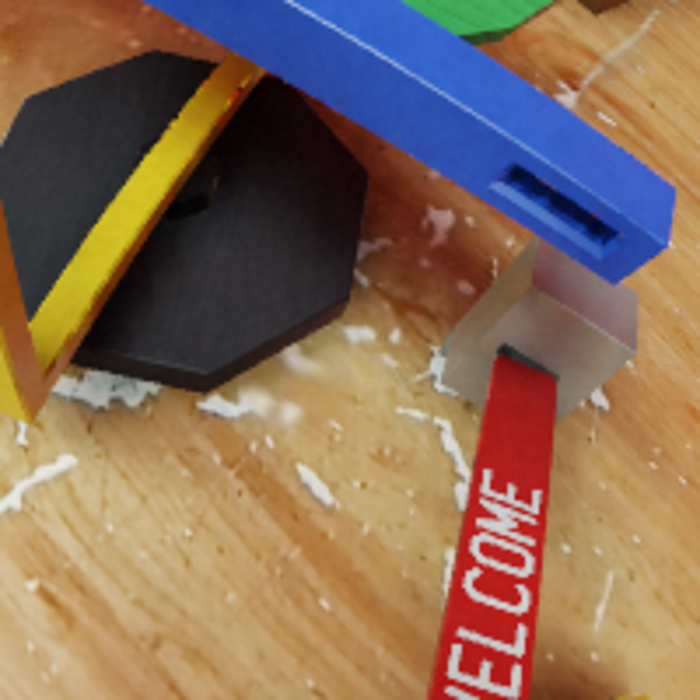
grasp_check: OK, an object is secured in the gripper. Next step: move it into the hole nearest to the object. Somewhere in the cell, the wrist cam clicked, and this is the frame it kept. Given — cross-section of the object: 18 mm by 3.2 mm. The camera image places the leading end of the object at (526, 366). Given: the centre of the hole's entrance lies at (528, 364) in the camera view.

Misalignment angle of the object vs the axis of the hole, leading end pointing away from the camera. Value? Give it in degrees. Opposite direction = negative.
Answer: 7
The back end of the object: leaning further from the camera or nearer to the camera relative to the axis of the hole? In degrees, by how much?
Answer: Nearer, 7°
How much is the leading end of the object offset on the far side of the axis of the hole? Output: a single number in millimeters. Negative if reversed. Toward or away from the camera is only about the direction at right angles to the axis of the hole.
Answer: 0.1
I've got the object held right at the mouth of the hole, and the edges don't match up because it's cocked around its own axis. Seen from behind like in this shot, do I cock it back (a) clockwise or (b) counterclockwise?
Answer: a
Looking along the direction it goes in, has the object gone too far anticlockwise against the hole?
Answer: Yes
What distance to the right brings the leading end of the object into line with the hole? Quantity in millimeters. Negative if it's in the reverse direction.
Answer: 0.6
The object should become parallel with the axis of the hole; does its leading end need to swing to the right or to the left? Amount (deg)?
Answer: Right, 1°
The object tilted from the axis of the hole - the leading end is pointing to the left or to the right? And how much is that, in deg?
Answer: Left, 1°
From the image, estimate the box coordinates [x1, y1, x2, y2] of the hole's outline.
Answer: [495, 342, 561, 386]
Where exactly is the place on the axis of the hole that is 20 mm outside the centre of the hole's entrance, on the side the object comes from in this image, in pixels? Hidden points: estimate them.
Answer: (519, 418)
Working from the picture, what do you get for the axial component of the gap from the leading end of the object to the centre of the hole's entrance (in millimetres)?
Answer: 0.7 mm
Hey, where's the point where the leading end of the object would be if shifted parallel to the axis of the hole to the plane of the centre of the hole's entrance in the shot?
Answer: (526, 364)
